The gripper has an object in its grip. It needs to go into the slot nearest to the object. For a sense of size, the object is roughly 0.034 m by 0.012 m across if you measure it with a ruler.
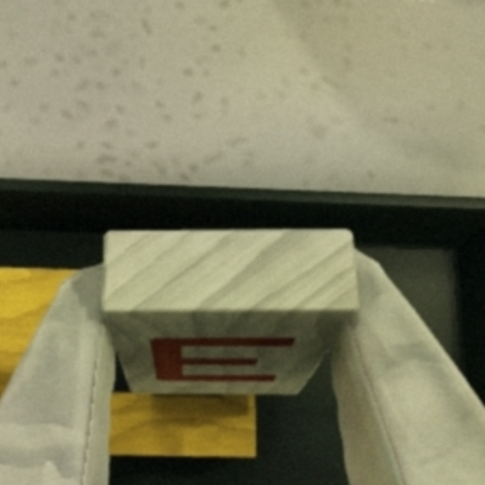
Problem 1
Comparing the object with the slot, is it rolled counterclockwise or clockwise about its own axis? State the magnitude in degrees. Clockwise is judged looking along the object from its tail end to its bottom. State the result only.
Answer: counterclockwise, 0.1°

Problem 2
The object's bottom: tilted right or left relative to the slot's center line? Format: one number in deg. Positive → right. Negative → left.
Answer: 6.8

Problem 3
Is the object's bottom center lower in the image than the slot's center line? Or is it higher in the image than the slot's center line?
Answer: lower

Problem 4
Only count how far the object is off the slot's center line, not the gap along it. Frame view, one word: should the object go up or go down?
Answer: up

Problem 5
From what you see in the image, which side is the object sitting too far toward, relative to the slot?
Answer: The right

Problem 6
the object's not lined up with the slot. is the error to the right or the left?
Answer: to the right

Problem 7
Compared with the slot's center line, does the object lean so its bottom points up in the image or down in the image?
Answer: down

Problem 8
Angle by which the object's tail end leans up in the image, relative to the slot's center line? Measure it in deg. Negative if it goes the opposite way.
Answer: 8.5

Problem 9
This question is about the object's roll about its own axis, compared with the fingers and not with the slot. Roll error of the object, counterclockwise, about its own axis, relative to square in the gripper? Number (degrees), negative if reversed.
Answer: 0.0
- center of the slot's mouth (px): (136, 361)
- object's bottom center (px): (214, 365)
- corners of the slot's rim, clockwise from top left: (54, 326), (219, 330), (219, 396), (51, 392)
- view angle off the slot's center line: 6.1°
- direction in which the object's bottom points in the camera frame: [0.05, 0.35, 0.94]
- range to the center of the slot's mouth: 16.5 cm
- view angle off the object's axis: 13.5°

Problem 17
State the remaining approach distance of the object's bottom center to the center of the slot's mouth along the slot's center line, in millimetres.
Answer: Can't tell exactly when looking along the axis: roughly 5 to 23 mm. A side view would help.
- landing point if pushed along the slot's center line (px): (206, 369)
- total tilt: 10.9°
